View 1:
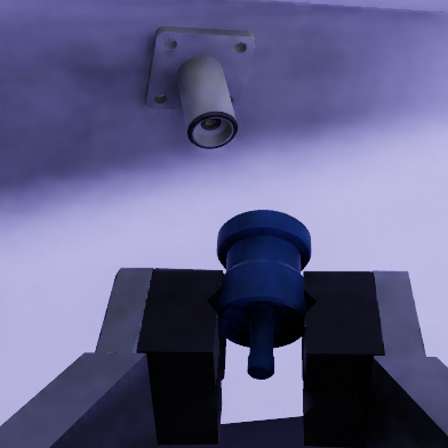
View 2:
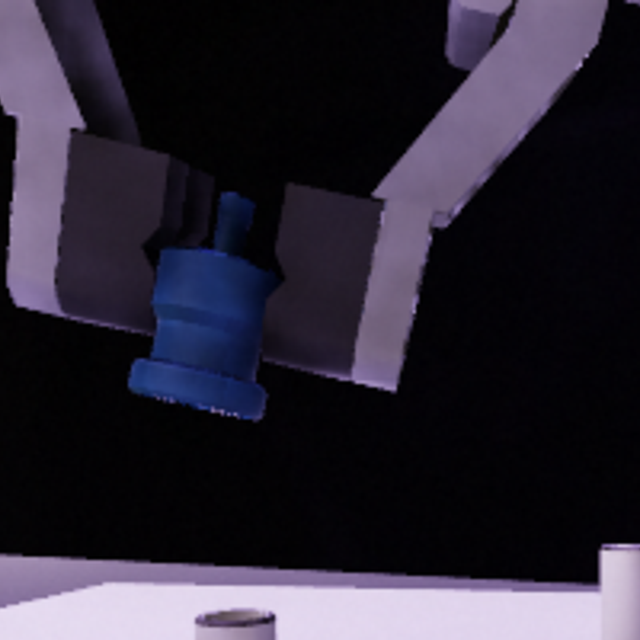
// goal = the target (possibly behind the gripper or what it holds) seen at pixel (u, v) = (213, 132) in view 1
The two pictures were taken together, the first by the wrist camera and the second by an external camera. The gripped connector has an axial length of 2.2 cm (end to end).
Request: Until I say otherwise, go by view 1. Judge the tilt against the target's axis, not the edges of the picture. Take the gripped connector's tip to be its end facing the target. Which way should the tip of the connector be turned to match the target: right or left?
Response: Left
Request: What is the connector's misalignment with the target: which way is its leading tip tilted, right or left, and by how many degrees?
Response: Right, 13 degrees
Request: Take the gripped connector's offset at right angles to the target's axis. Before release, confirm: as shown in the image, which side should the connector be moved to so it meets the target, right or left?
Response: Left
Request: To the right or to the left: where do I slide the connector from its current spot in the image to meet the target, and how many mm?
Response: To the left, 3.8 mm
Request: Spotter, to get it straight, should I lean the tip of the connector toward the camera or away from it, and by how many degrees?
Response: Toward the camera, 2°
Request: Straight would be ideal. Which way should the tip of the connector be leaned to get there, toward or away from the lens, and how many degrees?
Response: Toward the lens, 2°
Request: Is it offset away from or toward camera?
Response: Away
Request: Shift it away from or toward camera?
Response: Toward
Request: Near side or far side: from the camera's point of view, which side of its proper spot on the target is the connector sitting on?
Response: Far side
